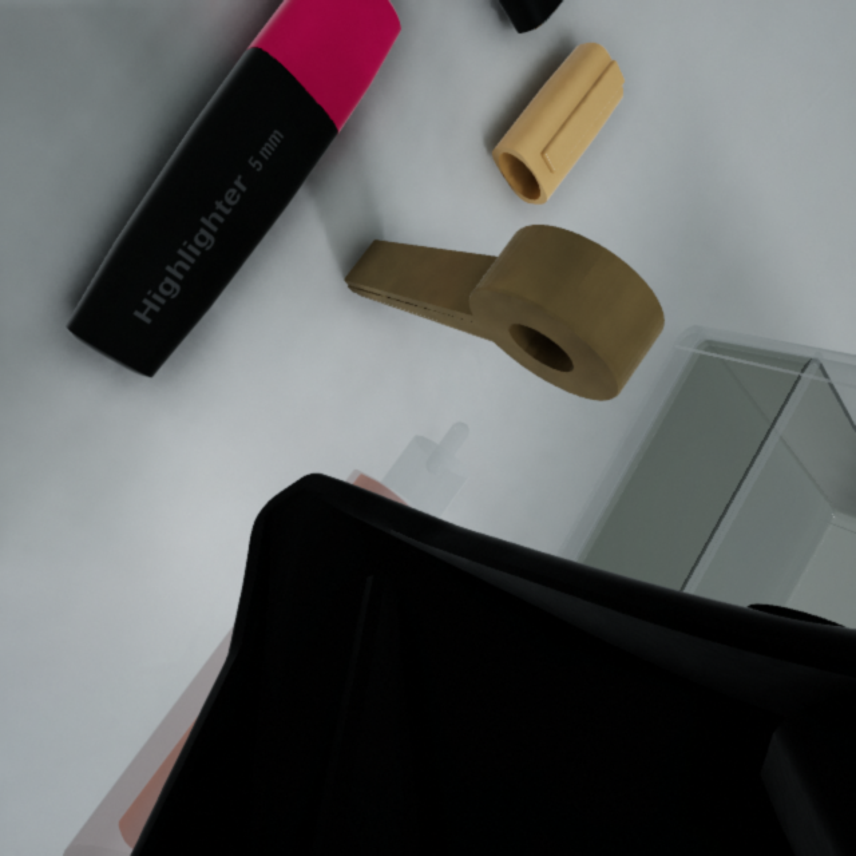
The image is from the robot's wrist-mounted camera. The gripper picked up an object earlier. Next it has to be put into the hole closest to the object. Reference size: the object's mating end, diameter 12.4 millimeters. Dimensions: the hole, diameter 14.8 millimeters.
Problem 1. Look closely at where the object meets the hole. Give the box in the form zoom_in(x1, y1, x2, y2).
zoom_in(280, 210, 600, 530)
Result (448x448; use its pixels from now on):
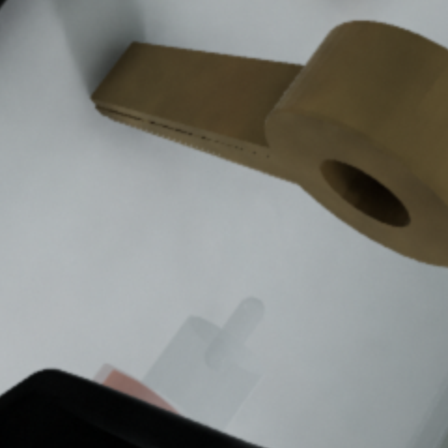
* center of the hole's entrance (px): x=364, y=194
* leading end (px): x=259, y=299
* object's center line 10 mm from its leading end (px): x=215, y=359
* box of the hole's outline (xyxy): [319, 159, 409, 227]
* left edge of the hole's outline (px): x=320, y=163
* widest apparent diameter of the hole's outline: 107 px
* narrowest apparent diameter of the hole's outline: 35 px
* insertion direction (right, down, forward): [0.58, -0.80, 0.12]
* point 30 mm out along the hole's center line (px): x=240, y=369
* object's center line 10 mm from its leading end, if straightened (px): x=215, y=361
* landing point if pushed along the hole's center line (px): x=349, y=173
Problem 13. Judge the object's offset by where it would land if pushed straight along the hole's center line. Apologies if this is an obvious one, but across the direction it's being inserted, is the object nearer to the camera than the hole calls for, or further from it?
nearer
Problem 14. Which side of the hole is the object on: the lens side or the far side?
the lens side
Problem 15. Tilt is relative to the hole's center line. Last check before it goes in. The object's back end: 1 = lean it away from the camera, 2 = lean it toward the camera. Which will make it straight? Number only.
1
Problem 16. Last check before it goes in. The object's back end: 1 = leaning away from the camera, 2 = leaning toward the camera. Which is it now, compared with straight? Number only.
2
